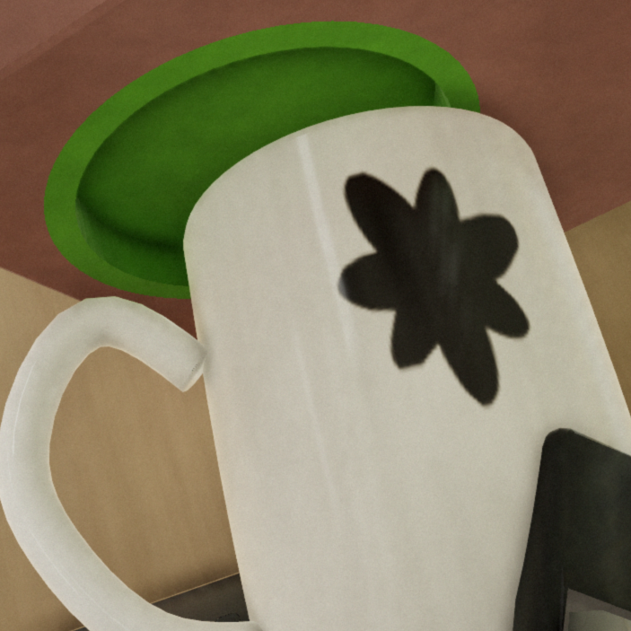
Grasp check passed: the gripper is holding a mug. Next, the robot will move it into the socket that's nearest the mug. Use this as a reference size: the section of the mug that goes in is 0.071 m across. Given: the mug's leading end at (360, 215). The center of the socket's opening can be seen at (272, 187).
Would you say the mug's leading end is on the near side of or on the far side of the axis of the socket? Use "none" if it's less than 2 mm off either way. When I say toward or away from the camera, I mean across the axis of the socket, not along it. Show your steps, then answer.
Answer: Leading end at (360, 215), socket at (272, 187)
Gap along the axis ≈ 5.8 mm
Pushed straight in, it lands at (351, 192)
Its miss has a component of 30.4 px to the far side
Scale that way ≈ 2.7 px/mm
Offset = 30.4 / 2.7 = 11.3 mm
Answer: Far side
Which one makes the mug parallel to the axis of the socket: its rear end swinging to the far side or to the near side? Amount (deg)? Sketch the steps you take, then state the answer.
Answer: Leading end at (360, 215)
50 mm back along its center line: (423, 457)
If it were straight, that would be at (446, 449)
The difference has a component of 0.9 px to the far side
At about 1.3 px/mm, that's 0.9 / 1.3 = 0.7 mm
Its rear end leans asin(0.7 / 50) = 1° that way, so its leading end points to the near side
Answer: 1° to the near side
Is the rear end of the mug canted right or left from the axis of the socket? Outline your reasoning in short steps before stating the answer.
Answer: Leading end at (360, 215)
50 mm back along its center line: (423, 457)
If it were straight, that would be at (446, 449)
The difference has a component of 24.1 px left
At about 5.7 px/mm, that's 24.1 / 5.7 = 4.2 mm
Its rear end leans asin(4.2 / 50) = 5° that way, so its leading end points right
Answer: Left
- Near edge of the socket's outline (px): (220, 66)
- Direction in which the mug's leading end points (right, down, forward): [-0.21, -0.89, 0.41]
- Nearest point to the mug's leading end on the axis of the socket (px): (280, 212)
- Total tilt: 5°
